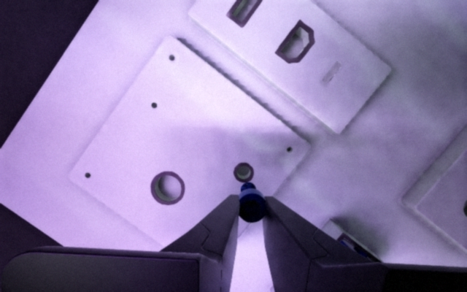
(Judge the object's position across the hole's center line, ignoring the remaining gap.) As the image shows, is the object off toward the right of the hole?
Yes
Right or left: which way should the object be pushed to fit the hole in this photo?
It should be pushed to the left.
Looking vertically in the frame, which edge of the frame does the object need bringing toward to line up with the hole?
The top edge
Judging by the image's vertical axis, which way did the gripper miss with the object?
Down
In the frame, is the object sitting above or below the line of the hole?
Below
